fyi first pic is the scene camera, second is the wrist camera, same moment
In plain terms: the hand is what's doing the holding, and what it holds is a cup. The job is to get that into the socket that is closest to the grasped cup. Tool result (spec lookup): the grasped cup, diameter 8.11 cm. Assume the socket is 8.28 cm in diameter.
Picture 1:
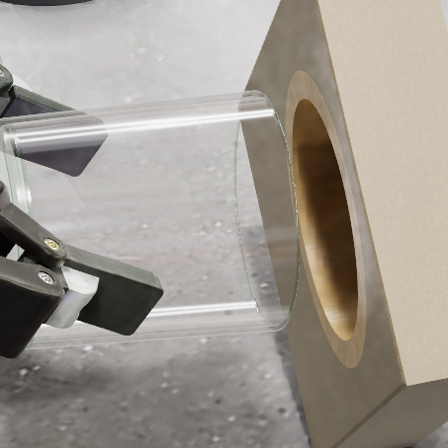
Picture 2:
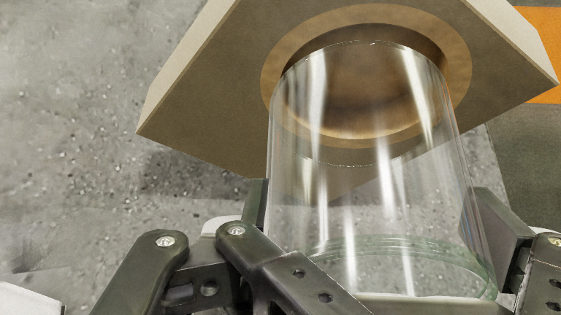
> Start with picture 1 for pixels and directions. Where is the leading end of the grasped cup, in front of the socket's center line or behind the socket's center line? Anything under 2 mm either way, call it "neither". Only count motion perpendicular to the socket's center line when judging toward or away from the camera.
neither

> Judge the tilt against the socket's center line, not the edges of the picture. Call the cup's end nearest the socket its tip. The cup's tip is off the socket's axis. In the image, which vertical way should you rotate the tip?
Up

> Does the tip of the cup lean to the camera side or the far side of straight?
It leans to the far side, by 4°.

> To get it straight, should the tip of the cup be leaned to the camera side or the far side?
Lean it 4° to the camera side.

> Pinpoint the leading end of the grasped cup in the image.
(268, 210)

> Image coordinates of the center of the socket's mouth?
(323, 220)

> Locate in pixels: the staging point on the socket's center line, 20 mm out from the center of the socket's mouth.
(266, 230)

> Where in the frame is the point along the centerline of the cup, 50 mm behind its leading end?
(122, 224)

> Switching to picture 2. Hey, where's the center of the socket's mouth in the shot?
(362, 90)

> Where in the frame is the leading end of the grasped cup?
(356, 112)

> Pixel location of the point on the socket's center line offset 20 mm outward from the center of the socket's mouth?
(364, 122)

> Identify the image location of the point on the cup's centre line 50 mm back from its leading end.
(364, 202)

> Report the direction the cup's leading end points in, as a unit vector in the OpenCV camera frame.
[0.05, -0.77, 0.63]

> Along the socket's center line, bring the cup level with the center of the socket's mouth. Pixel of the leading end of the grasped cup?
(354, 83)

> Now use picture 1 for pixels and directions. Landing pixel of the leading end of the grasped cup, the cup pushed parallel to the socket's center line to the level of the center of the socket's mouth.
(320, 201)
